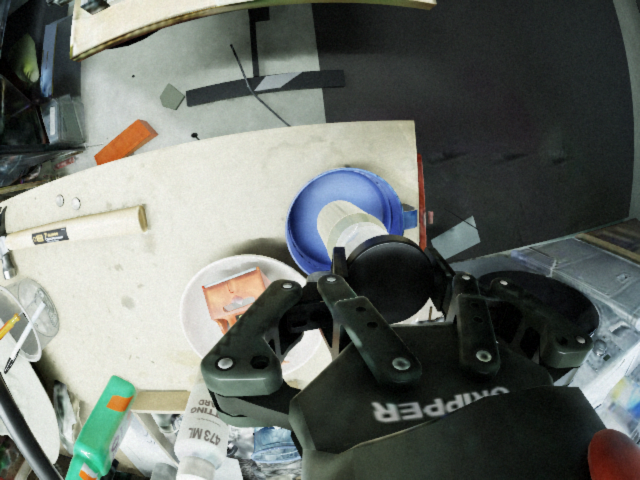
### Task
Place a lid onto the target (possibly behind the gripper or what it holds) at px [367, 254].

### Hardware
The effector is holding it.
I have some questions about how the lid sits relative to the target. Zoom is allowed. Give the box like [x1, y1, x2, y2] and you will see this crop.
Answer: [300, 190, 460, 350]
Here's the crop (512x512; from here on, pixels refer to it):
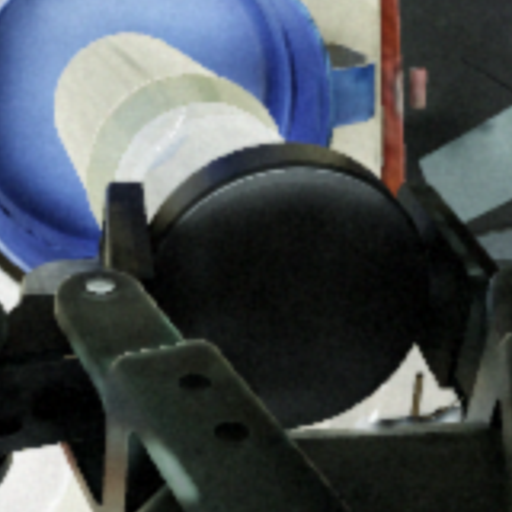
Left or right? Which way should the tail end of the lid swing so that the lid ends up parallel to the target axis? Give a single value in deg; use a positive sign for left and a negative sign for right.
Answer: -9
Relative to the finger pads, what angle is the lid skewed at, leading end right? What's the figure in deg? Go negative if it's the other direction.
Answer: 0
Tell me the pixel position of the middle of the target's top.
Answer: [216, 207]
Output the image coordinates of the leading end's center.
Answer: [276, 278]
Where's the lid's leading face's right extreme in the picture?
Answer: [410, 277]
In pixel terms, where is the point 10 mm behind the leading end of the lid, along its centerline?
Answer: [287, 304]
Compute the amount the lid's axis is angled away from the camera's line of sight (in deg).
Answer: 27°
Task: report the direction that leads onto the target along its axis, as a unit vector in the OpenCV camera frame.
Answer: [-0.13, -0.27, 0.95]
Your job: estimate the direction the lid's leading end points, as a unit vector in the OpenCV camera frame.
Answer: [0.04, -0.31, 0.95]
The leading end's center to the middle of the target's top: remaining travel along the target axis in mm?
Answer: 37.3 mm
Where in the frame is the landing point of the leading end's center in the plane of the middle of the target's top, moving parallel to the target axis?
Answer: [217, 209]
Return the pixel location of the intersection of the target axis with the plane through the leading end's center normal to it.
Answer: [276, 276]
